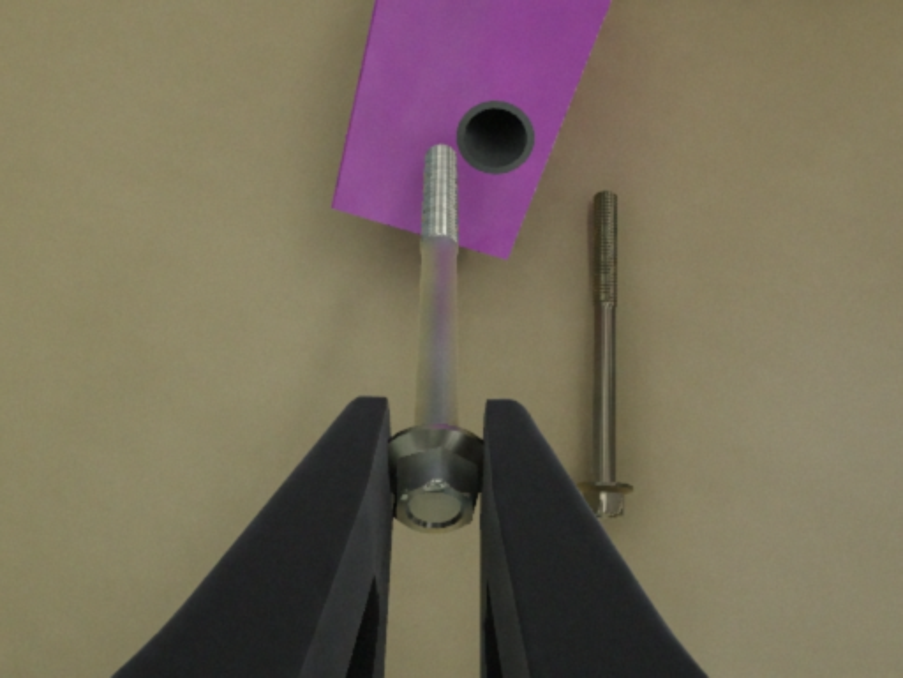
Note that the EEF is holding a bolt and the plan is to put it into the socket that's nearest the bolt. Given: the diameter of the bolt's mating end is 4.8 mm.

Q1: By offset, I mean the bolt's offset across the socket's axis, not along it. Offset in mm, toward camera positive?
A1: -3.1 mm
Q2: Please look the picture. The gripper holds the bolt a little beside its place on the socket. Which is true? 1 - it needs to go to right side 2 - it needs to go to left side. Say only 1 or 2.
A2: 1
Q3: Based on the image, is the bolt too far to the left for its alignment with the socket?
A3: Yes
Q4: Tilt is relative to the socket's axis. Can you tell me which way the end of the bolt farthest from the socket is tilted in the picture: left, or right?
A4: Right
